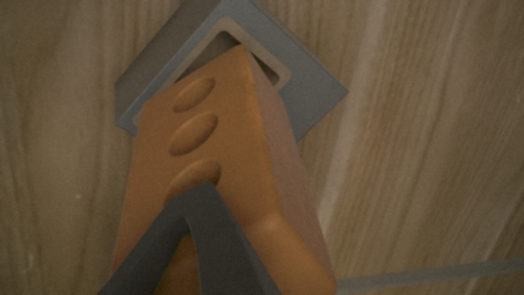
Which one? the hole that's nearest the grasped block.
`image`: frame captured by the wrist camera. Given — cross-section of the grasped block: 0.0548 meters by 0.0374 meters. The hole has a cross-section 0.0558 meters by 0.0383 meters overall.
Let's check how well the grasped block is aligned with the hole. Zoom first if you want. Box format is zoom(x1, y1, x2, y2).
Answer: zoom(90, 0, 360, 270)
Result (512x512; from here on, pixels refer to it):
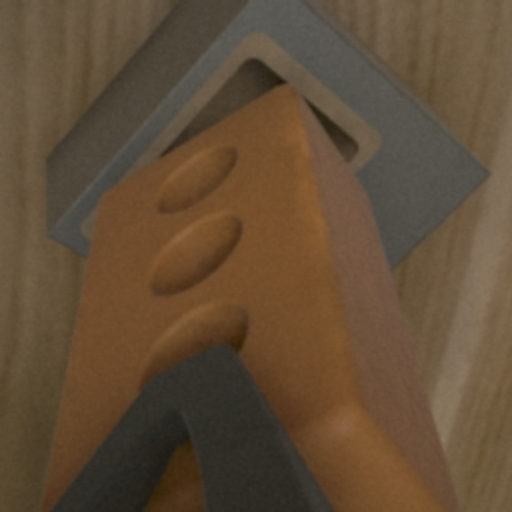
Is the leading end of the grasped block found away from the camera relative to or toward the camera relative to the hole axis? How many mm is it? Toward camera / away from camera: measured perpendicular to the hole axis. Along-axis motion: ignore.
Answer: Toward, 0.6 mm
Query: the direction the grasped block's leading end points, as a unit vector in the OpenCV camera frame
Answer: [-0.11, -0.57, 0.81]
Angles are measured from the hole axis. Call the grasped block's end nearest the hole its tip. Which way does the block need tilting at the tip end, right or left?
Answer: Left
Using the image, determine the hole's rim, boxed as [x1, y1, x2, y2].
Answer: [100, 52, 363, 298]
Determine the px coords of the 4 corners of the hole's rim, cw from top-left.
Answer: [251, 52], [363, 147], [218, 298], [100, 223]
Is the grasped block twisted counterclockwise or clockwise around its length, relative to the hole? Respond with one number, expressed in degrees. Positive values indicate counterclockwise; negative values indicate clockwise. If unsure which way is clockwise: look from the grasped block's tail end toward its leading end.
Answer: -14
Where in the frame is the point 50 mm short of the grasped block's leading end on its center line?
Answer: [241, 319]
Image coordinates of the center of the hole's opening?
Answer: [233, 184]
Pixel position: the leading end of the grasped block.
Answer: [235, 193]
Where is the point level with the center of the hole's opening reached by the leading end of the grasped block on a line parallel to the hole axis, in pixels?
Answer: [231, 183]
